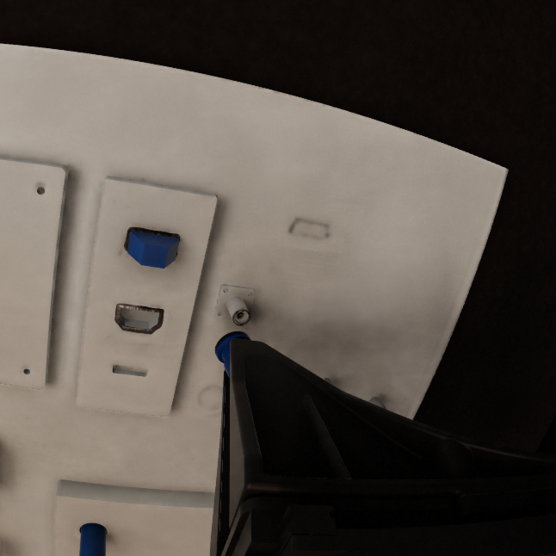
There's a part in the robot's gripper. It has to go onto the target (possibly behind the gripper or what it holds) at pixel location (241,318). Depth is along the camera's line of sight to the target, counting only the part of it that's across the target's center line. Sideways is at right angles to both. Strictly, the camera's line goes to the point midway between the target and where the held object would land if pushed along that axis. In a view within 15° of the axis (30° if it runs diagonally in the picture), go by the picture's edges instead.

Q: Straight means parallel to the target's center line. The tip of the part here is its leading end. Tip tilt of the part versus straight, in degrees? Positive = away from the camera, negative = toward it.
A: -15°
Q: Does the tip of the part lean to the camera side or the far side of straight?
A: It leans to the camera side, by 15°.
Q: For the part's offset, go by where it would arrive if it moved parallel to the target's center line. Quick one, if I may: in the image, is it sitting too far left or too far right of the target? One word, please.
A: left
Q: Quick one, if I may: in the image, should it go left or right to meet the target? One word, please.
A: right
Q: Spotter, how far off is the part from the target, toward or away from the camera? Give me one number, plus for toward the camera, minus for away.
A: +9.9 mm
